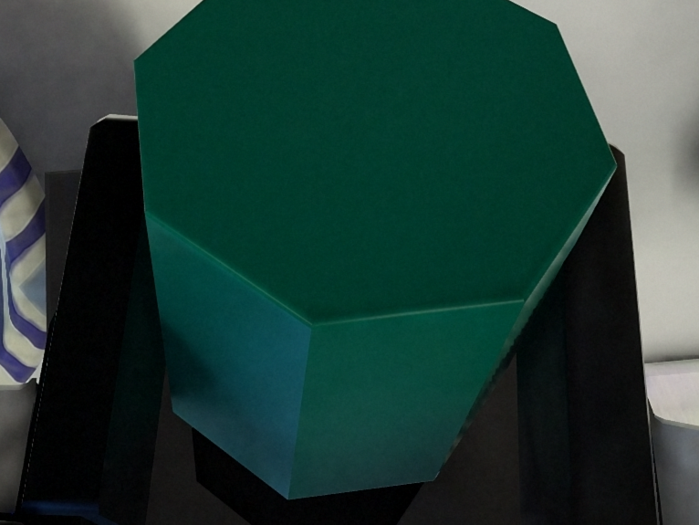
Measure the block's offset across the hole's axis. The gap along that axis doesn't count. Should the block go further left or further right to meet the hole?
right
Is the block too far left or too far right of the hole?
left
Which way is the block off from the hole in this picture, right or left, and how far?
Left, 0.7 mm
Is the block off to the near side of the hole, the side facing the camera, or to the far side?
near
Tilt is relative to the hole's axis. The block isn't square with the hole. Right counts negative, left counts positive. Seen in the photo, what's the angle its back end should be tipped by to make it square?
-2°
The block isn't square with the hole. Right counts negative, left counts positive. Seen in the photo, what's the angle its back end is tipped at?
2°
